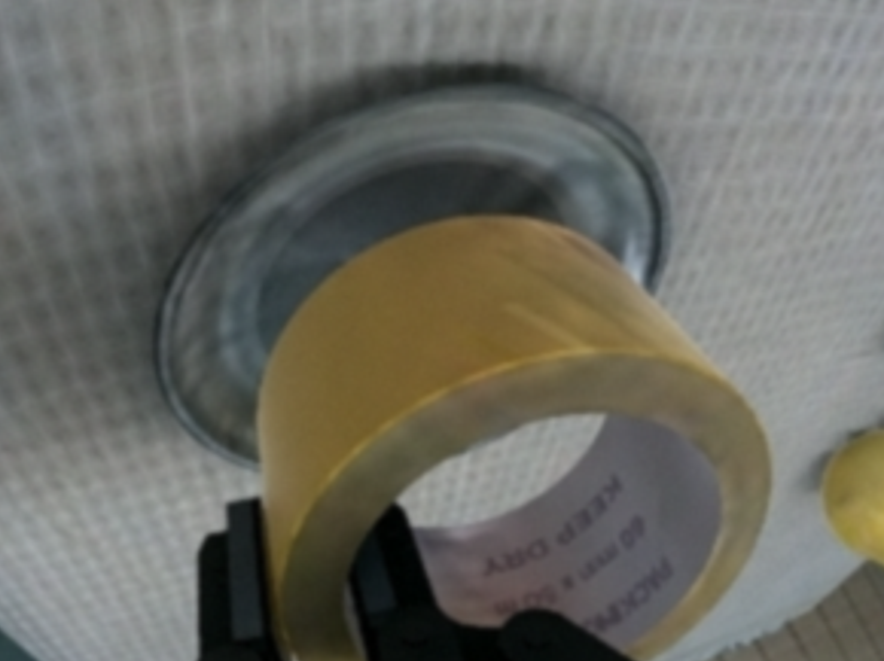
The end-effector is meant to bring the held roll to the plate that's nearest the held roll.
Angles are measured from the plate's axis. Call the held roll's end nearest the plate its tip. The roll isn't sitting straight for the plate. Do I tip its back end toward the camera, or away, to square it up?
Away

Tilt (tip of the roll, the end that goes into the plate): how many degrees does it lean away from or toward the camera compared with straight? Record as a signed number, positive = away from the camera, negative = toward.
19°

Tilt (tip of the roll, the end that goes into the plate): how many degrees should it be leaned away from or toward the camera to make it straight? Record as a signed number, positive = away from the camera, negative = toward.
-19°
